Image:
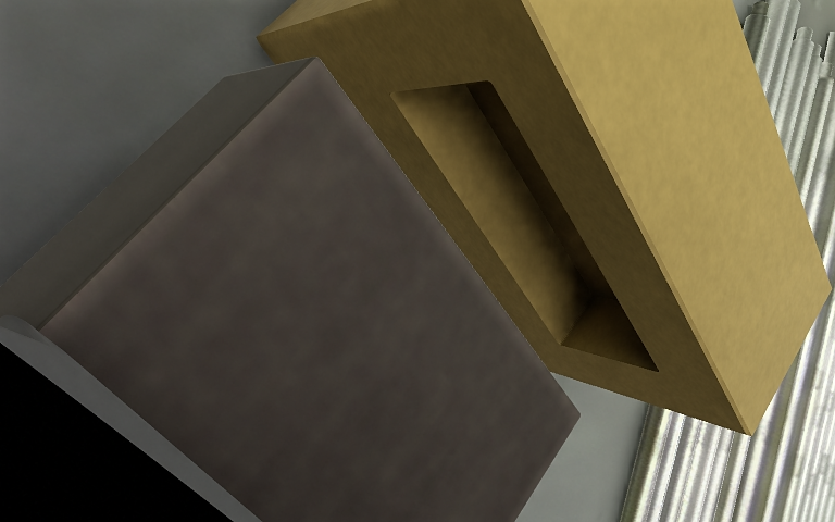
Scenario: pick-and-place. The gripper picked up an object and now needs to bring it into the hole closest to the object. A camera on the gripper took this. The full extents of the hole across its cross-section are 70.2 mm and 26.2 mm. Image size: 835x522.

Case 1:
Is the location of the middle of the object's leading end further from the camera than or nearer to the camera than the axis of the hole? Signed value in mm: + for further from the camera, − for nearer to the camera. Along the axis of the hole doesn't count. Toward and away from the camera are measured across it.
-21.5
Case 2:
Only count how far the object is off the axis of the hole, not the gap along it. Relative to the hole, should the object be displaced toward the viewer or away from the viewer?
Away from the viewer
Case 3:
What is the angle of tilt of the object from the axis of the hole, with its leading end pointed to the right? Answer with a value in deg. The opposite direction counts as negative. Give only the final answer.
-1
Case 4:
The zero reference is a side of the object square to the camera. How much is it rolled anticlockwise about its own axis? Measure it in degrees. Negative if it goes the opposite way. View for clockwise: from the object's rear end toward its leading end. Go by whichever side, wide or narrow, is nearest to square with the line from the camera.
-33
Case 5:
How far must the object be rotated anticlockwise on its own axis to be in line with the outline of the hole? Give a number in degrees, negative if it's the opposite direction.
0
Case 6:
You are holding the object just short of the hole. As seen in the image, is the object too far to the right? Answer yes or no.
No
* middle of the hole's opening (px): (531,240)
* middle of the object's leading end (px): (418,257)
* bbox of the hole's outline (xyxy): [388, 80, 660, 372]
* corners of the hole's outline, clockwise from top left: (388,92), (490,80), (660,372), (558,344)
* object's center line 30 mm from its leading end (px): (284,425)
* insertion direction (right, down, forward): [0.60, -0.72, 0.35]
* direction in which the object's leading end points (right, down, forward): [0.59, -0.73, 0.35]
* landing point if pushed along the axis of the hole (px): (513,145)
